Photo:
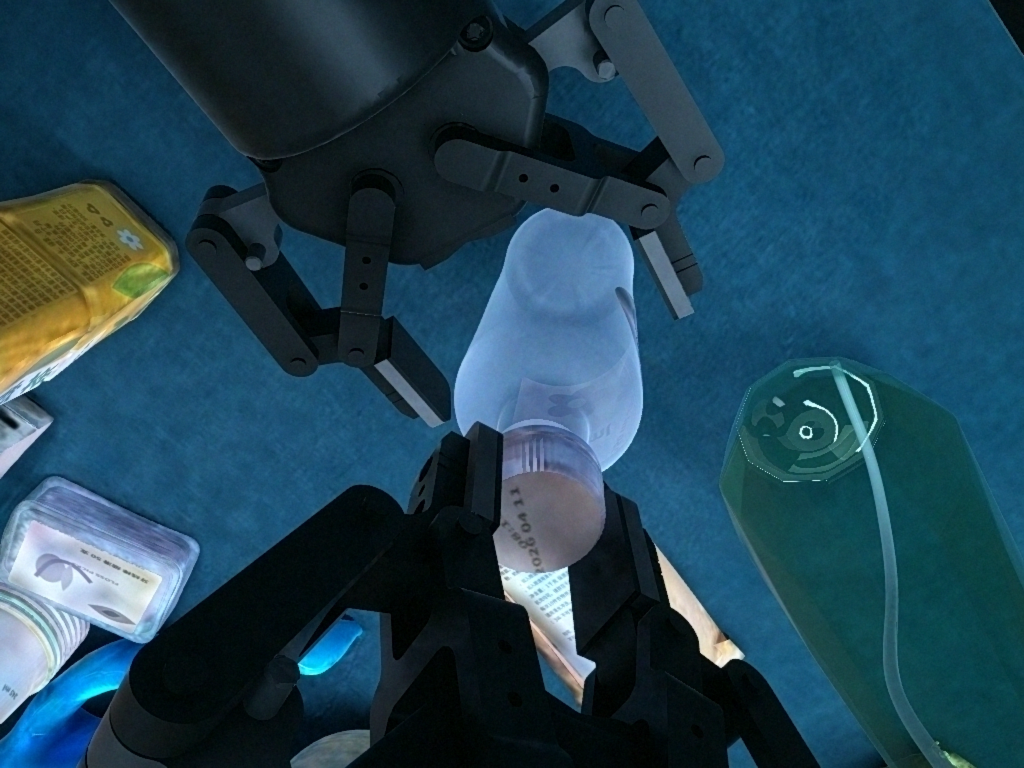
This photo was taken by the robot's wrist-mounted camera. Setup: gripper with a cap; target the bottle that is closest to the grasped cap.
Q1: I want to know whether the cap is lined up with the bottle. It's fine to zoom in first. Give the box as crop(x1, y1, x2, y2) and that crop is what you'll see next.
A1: crop(390, 360, 620, 590)
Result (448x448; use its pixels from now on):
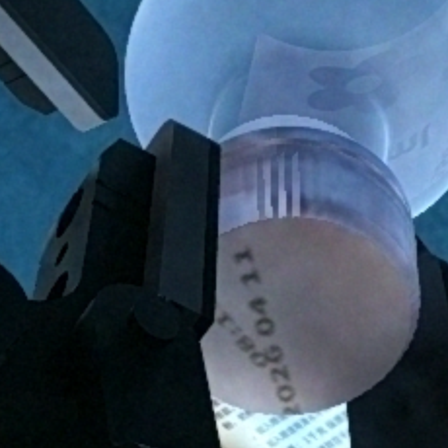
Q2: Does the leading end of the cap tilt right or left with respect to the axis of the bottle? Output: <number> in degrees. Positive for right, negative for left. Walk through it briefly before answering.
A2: Leading end at [285, 234]
10 mm back along its center line: [289, 280]
If it were straight, that would be at [281, 277]
The difference has a component of 8.6 px right
At about 8.09 px/mm, that's 8.6 / 8.09 = 1.1 mm
Its back end leans asin(1.1 / 10) = 6° that way, so its leading end points left
=> -6
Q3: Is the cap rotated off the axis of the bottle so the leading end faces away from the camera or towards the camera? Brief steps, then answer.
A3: Leading end at [285, 234]
10 mm back along its center line: [289, 280]
If it were straight, that would be at [281, 277]
The difference has a component of 2.5 px away from the camera
At about 6.81 px/mm, that's 2.5 / 6.81 = 0.4 mm
Its back end leans asin(0.4 / 10) = 2° that way, so its leading end points towards the camera
=> towards
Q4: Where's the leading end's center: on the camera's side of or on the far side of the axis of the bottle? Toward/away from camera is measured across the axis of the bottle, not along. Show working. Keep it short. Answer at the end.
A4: Leading end at [285, 234], bottle at [288, 198]
Gap along the axis ≈ 5.8 mm
Pushed straight on, it lands at [288, 211]
Its miss has a component of 13.0 px away from the camera
Scale that way ≈ 6.5 px/mm
Offset = 13.0 / 6.5 = 2.0 mm
=> far side
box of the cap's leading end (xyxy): [159, 125, 412, 336]
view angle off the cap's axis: 35°
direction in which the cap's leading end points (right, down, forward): [-0.02, -0.46, 0.89]
